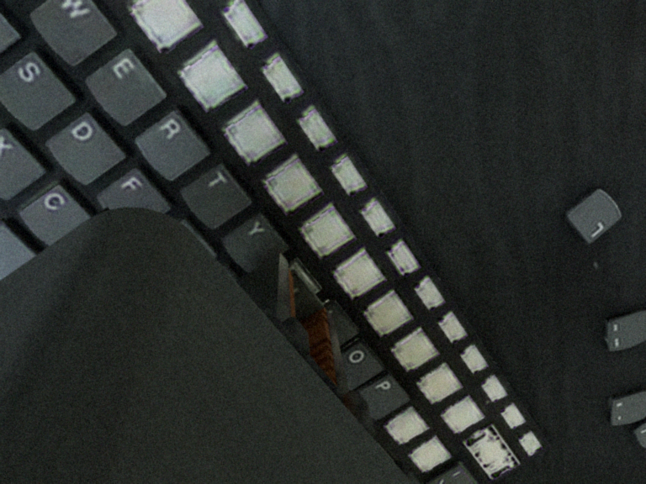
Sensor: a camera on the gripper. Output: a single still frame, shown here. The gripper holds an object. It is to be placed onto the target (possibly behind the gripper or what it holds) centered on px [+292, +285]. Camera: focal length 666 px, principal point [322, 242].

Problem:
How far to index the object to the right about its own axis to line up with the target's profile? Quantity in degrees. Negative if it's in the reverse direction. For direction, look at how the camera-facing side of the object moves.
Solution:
1
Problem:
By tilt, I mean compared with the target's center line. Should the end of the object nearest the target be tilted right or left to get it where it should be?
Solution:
left
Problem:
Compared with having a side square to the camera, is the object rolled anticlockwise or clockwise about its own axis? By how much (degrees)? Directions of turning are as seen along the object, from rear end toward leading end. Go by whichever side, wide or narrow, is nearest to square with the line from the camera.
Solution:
33° anticlockwise
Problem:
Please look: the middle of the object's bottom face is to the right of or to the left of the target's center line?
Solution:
Left
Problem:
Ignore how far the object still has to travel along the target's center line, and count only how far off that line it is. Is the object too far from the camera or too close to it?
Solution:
Too close to the camera, by 4 mm.
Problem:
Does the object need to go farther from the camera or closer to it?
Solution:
Farther from the camera, by 4 mm.
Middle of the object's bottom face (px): [287, 301]
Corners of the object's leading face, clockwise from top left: [250, 296], [294, 268], [324, 305], [281, 331]
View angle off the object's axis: 32°
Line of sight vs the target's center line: 31°
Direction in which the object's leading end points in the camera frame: [-0.07, -0.46, 0.89]
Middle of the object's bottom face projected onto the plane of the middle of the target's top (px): [281, 277]
